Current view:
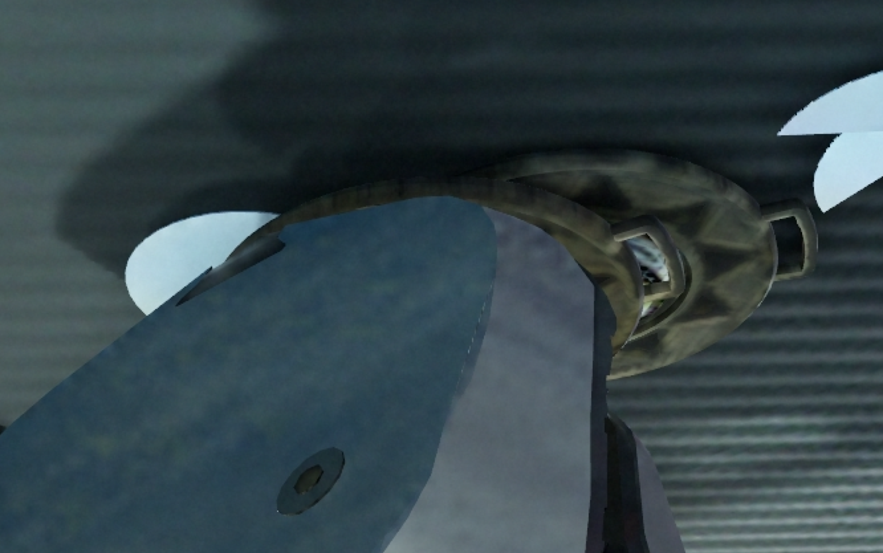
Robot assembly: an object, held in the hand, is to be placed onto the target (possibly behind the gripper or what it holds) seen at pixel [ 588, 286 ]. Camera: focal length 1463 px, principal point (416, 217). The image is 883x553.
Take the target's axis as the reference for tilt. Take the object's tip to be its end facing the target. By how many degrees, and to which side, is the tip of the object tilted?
1.8° to the left

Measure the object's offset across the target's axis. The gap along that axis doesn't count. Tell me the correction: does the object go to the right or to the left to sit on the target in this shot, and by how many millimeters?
To the right, 12.8 millimeters

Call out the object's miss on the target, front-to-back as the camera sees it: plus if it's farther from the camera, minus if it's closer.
-4.5 mm

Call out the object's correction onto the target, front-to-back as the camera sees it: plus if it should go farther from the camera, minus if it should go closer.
+4.5 mm
